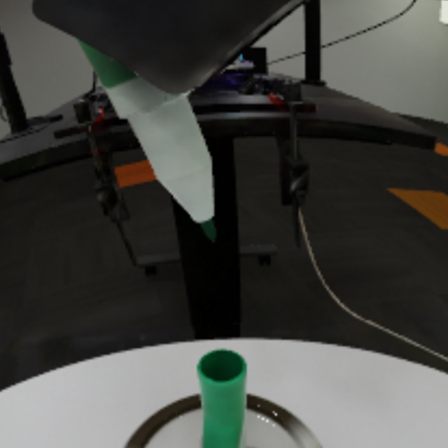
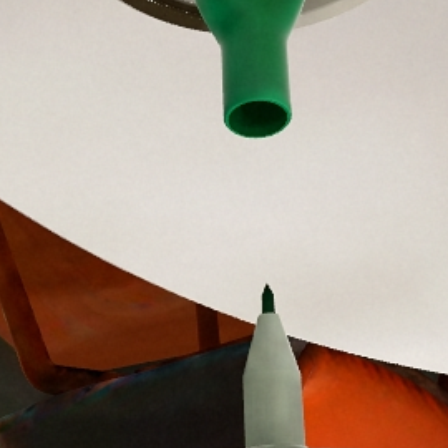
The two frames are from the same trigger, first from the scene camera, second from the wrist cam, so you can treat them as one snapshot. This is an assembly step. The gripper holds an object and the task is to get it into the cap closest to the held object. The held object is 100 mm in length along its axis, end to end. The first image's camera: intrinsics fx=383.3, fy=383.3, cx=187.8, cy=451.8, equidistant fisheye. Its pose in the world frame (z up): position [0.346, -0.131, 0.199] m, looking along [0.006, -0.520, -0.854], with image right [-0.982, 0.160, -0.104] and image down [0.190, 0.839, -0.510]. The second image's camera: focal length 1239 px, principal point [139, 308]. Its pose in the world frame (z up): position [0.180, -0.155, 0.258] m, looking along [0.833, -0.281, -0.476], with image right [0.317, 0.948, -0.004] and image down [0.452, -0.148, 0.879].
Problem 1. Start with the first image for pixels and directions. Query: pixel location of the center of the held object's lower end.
[214, 243]
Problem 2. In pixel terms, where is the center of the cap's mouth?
[221, 365]
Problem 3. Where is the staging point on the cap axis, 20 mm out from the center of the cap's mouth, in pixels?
[217, 289]
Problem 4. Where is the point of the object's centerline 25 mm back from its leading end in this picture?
[155, 103]
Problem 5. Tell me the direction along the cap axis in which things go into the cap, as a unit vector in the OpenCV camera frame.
[0.10, 0.51, 0.85]
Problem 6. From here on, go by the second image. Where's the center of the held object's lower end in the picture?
[266, 281]
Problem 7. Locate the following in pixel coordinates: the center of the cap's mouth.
[257, 119]
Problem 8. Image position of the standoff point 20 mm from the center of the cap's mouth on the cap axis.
[263, 226]
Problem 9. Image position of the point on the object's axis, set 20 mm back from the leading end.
[273, 416]
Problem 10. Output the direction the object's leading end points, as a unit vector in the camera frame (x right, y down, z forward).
[-0.02, -0.97, 0.25]
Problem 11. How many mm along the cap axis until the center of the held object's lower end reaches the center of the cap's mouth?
29.7 mm
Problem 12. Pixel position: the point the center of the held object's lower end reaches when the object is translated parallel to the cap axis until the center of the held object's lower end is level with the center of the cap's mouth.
[258, 118]
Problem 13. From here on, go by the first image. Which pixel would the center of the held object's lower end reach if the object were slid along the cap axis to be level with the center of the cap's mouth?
[222, 365]
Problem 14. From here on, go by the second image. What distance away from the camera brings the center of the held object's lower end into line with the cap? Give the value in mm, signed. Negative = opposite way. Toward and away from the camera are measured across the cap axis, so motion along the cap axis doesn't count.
0.1
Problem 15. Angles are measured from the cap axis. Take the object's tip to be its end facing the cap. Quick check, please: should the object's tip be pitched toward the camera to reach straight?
No
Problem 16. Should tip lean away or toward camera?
away
